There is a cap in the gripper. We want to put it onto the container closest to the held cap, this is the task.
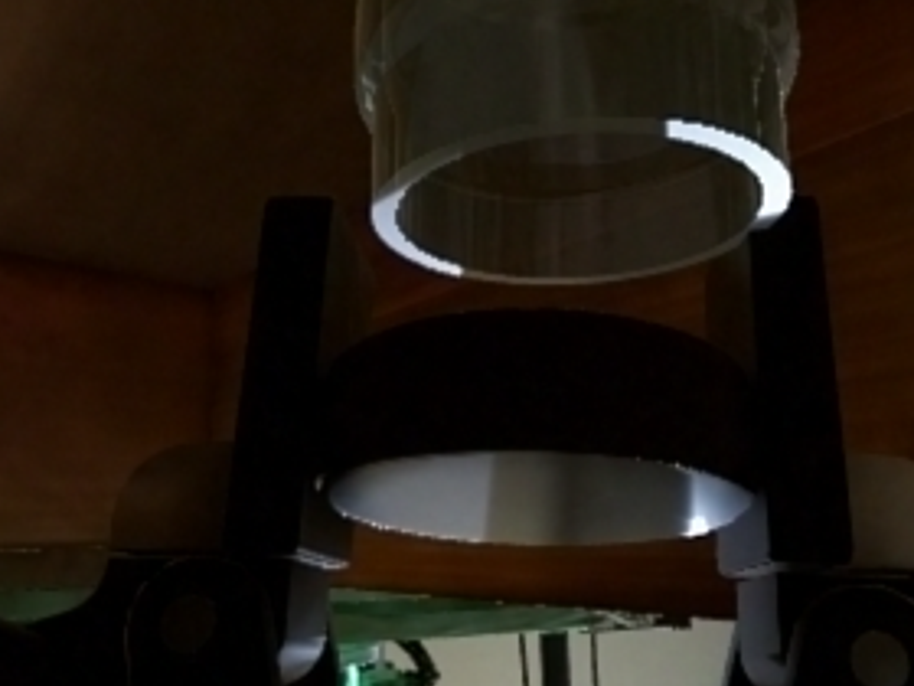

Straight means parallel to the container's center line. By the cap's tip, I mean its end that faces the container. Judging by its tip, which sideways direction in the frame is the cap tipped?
Right
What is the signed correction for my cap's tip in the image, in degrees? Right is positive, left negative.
-2.7°
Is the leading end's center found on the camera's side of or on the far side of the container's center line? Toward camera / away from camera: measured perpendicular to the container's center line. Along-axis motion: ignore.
far side
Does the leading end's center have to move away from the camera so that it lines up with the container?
no
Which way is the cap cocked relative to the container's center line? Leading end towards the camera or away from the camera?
away
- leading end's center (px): (535, 398)
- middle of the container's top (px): (577, 223)
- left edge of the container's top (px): (377, 235)
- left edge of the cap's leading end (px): (335, 398)
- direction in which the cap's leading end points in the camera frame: [0.03, -0.93, 0.36]
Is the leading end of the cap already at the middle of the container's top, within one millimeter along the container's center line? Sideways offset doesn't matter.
no
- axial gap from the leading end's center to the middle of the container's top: 14.8 mm
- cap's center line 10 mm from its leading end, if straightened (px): (538, 492)
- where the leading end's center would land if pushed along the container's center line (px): (530, 267)
